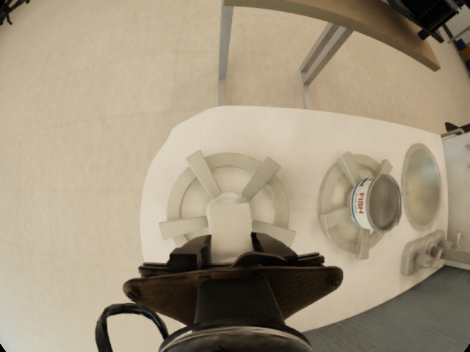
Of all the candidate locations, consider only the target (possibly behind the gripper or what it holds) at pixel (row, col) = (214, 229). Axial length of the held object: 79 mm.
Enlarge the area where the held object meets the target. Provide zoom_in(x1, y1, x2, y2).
zoom_in(180, 180, 290, 290)
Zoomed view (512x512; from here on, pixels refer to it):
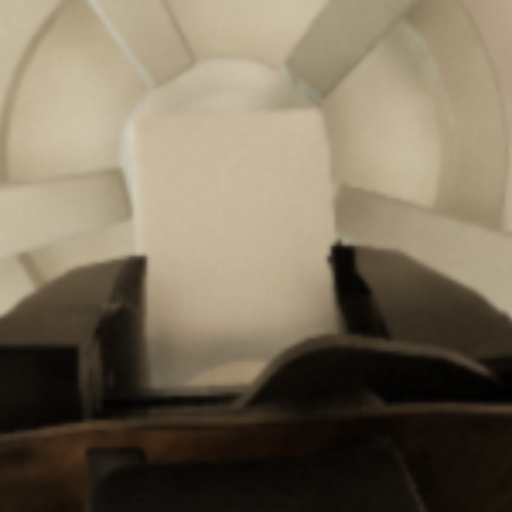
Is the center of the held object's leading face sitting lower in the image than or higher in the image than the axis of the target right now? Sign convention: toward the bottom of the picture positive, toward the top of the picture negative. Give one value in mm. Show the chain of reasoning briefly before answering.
Leading end at [229, 195], target at [228, 163]
Gap along the axis ≈ 23.5 mm
Pushed straight on, it lands at [222, 182]
Its miss has a component of 19.1 px toward the bottom of the picture
Scale that way ≈ 4.49 px/mm
Offset = 19.1 / 4.49 = 4.3 mm
So: 4.3
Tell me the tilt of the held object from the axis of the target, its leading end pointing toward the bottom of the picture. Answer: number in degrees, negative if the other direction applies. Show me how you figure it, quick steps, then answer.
Leading end at [229, 195]
50 mm back along its center line: [243, 364]
If it were straight, that would be at [251, 235]
The difference has a component of 135.7 px toward the bottom of the picture
At about 6.58 px/mm, that's 135.7 / 6.58 = 20.6 mm
Its rear end leans asin(20.6 / 50) = 24° that way, so its leading end points toward the top of the picture
So: -24
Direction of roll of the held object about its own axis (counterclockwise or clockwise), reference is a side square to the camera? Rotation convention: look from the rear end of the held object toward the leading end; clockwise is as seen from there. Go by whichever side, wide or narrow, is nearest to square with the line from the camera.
Clockwise
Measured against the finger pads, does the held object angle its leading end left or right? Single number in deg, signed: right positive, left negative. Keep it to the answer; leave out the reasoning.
-1
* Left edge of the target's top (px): [149, 163]
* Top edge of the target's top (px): [228, 84]
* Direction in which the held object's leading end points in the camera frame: [-0.07, -0.31, 0.95]
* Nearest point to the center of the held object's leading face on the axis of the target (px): [236, 173]
